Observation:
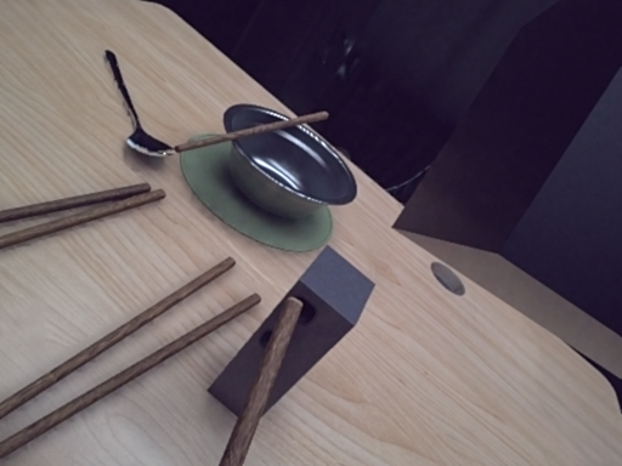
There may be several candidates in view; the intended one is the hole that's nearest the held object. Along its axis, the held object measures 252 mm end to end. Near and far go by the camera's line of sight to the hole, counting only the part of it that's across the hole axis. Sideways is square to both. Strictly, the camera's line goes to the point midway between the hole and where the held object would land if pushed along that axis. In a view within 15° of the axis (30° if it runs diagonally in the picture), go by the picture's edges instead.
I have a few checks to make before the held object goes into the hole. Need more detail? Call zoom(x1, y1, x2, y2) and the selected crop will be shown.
zoom(240, 240, 370, 370)
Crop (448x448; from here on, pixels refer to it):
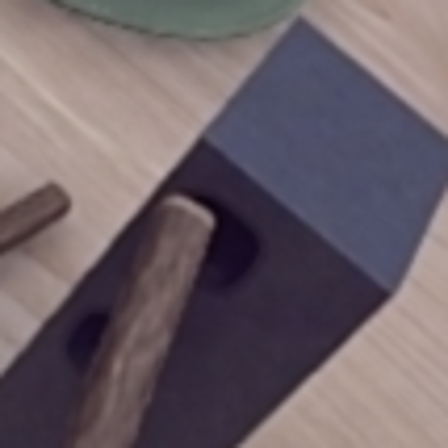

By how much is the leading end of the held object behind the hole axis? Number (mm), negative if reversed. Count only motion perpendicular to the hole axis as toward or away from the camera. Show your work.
Leading end at (183, 217), hole at (210, 242)
Gap along the axis ≈ 5.8 mm
Pushed straight in, it lands at (201, 194)
Its miss has a component of 32.6 px toward the viewer
Scale that way ≈ 6.09 px/mm
Offset = 32.6 / 6.09 = 5.4 mm
Answer: -5.4

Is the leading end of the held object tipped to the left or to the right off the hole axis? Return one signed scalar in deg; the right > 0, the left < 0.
-12

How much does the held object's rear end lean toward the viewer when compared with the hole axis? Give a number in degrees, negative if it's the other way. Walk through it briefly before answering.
Leading end at (183, 217)
30 mm back along its center line: (109, 405)
If it were straight, that would be at (77, 356)
The difference has a component of 25.5 px away from the viewer
At about 6.62 px/mm, that's 25.5 / 6.62 = 3.9 mm
Its rear end leans asin(3.9 / 30) = 7° that way, so its leading end points toward the viewer
Answer: -7
